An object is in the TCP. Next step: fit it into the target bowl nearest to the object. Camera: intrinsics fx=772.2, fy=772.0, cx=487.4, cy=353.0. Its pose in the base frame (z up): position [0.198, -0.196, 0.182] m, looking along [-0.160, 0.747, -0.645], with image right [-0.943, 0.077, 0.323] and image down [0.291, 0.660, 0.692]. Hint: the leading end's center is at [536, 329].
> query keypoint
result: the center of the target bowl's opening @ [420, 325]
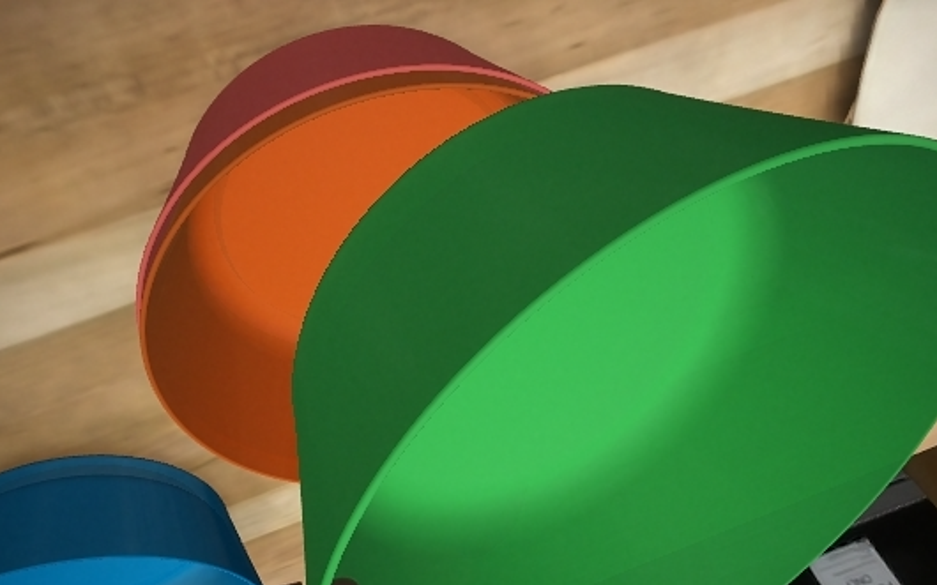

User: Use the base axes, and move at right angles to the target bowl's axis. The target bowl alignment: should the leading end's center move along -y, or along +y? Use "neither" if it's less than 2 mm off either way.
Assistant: +y
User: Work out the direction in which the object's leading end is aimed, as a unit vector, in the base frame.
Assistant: [0.16, 0.06, -0.99]
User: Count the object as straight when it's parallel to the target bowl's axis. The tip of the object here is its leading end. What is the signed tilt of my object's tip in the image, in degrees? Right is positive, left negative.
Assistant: -9.8°
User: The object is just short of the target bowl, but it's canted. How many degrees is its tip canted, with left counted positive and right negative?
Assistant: +9.8°
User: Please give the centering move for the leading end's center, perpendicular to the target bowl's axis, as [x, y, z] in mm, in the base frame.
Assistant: [18.0, 20.5, 0.0]
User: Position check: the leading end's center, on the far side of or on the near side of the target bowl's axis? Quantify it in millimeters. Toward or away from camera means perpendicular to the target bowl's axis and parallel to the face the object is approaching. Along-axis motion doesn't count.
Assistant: near side, 16.4 mm
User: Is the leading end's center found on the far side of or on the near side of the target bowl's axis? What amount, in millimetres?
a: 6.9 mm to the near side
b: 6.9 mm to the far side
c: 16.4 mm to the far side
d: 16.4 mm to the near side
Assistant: d
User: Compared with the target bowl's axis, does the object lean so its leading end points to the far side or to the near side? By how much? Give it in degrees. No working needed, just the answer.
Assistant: far side, 1.4°
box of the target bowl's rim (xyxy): [147, 89, 646, 481]
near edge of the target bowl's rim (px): [307, 120]
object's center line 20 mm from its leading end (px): [593, 395]
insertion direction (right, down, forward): [-0.32, -0.69, 0.65]
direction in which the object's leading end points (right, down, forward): [-0.47, -0.60, 0.65]
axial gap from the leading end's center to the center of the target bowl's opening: 29.8 mm
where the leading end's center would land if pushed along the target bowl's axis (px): [486, 237]
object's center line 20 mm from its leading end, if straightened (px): [577, 406]
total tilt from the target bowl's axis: 9.9°
